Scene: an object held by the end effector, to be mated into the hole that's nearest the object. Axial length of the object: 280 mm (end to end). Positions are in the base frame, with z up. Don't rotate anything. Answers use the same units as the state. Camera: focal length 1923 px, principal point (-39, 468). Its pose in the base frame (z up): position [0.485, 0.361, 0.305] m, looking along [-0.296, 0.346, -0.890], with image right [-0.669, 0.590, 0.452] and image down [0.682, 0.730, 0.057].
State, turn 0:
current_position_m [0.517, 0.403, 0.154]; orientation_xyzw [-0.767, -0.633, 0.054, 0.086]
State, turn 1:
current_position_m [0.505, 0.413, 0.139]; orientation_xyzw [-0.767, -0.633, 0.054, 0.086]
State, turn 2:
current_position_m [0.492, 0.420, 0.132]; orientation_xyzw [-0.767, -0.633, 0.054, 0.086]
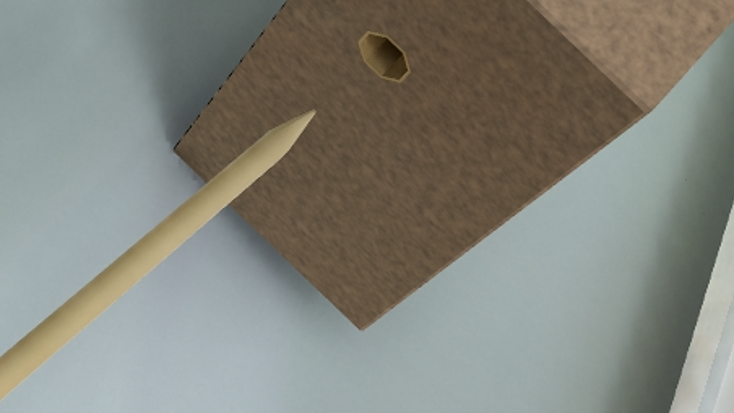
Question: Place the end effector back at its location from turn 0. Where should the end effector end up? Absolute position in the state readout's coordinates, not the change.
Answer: [0.517, 0.403, 0.154]
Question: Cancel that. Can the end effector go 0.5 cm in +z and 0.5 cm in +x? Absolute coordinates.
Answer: [0.497, 0.420, 0.137]
